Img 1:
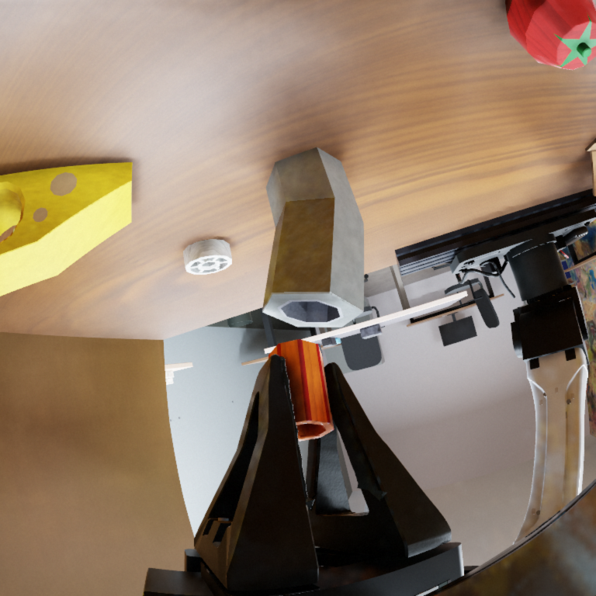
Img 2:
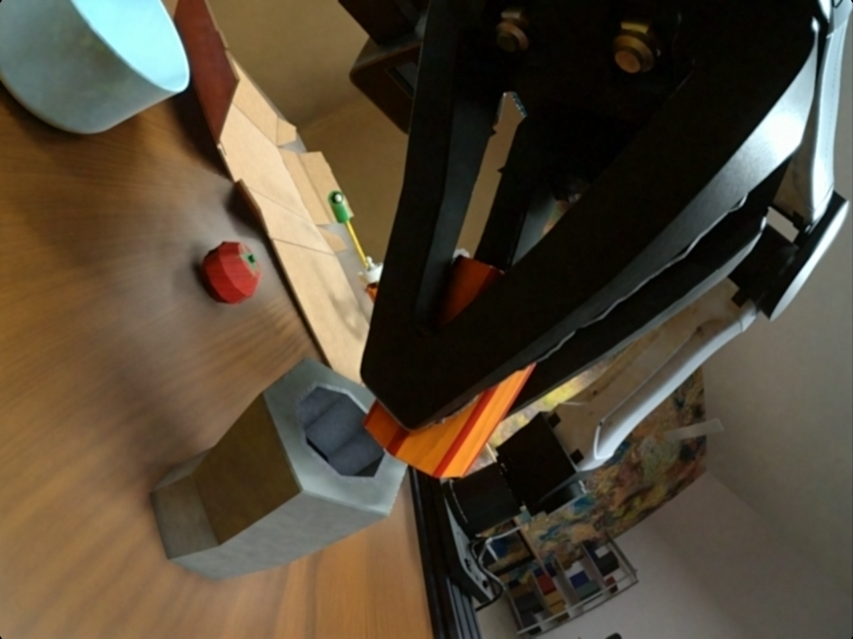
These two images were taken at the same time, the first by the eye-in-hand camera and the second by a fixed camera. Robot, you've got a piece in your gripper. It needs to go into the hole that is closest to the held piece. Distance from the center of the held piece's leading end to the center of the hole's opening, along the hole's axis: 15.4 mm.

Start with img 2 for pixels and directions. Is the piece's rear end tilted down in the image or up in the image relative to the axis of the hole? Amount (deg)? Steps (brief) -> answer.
Leading end at [414, 443]
10 mm back along its center line: [441, 399]
If it were straight, that would be at [453, 415]
The difference has a component of 19.6 px up in the image
At about 5.49 px/mm, that's 19.6 / 5.49 = 3.6 mm
Its rear end leans asin(3.6 / 10) = 21° that way, so its leading end points down in the image
So: 21° up
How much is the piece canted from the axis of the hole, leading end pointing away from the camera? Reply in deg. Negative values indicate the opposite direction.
-11
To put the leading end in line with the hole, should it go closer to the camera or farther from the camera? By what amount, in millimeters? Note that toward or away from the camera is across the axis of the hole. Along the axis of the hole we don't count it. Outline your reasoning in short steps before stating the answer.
Img 2: leading end at [414, 443], hole at [344, 431]
Img 1: leading end at [295, 354], hole at [310, 312]
Let g be the gap along the axis, d the offset away from img 2's camera, and s the offset downward in img 2
s ≈ 10.5 mm
In img 2 it looks 8.7 mm out along the axis: 0.78 g + 0.62 d - 0.05 s = 8.7
In img 1 it looks -4.7 mm across the axis (right is positive): 1.0 d - 0.02 s = -4.7
Solving: g = 15.4 mm, d = -4.5 mm
So: 4.5 mm farther
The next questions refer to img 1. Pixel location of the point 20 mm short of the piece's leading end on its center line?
[300, 397]
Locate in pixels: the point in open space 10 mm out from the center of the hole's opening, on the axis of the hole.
[308, 336]
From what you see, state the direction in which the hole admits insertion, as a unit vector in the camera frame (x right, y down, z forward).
[0.10, -0.91, 0.40]
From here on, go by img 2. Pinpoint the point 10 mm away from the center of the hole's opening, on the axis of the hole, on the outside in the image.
[373, 407]
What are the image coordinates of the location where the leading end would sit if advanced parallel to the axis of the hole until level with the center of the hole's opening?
[363, 477]
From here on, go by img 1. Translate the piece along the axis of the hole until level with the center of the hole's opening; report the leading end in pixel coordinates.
[299, 320]
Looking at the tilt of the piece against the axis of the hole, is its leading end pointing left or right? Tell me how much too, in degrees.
10° left
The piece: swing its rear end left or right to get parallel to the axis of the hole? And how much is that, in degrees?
10° left
